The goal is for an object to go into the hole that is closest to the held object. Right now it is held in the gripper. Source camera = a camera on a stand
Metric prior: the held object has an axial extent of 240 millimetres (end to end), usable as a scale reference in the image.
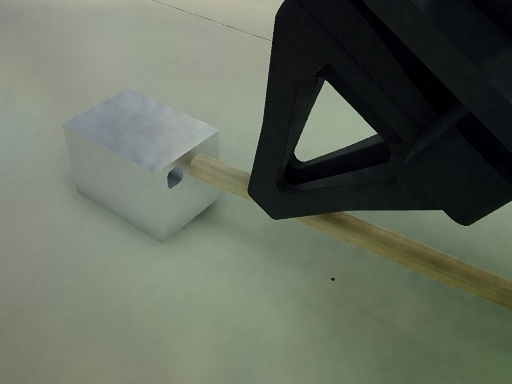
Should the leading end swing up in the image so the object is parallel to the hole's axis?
Yes
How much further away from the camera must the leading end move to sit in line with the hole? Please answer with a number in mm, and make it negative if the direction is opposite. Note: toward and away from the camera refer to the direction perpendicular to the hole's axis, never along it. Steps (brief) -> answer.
Leading end at [194, 164], hole at [175, 176]
Gap along the axis ≈ 2.4 mm
Pushed straight in, it lands at [190, 161]
Its miss has a component of 6.3 px farther from the camera
Scale that way ≈ 1.5 px/mm
Offset = 6.3 / 1.5 = 4.2 mm
Answer: -4.2
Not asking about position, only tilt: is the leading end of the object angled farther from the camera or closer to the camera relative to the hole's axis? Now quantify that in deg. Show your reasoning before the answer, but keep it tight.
If it were straight, the object would be seen about 58° from end-on
It's seen about 65° from end-on
Its rear end leans 65 - 58 = 7° farther from the camera, so its leading end points closer to the camera
Answer: 7° closer
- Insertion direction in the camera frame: [-0.81, -0.40, 0.43]
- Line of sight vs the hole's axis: 56°
